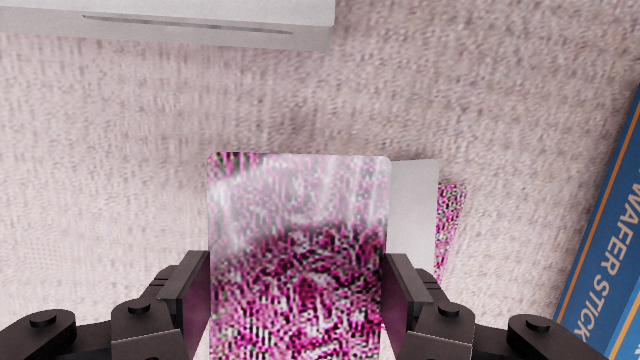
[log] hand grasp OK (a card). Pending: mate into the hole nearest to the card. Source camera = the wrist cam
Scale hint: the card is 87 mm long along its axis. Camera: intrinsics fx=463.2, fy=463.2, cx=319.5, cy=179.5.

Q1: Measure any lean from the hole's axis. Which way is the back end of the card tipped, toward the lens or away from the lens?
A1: Away from the lens
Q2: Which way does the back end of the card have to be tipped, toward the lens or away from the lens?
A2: Toward the lens
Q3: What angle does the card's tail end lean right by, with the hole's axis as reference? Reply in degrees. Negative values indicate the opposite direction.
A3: +3
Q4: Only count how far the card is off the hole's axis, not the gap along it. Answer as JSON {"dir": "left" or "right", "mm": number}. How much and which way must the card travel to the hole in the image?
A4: {"dir": "left", "mm": 34.5}
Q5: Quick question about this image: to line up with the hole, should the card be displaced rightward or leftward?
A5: It should be displaced leftward.
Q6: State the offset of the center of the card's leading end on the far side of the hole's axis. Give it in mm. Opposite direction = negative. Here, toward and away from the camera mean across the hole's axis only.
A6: +3.3
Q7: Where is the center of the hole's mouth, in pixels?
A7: [190, 25]
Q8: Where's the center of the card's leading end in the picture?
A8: [300, 153]
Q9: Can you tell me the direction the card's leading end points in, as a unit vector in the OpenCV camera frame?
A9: [0.03, -0.98, -0.20]
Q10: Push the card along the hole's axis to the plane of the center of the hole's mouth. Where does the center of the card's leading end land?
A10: [306, 41]
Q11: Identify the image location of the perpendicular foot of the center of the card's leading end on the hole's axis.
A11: [183, 145]
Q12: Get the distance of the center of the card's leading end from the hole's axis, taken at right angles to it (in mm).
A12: 34.6
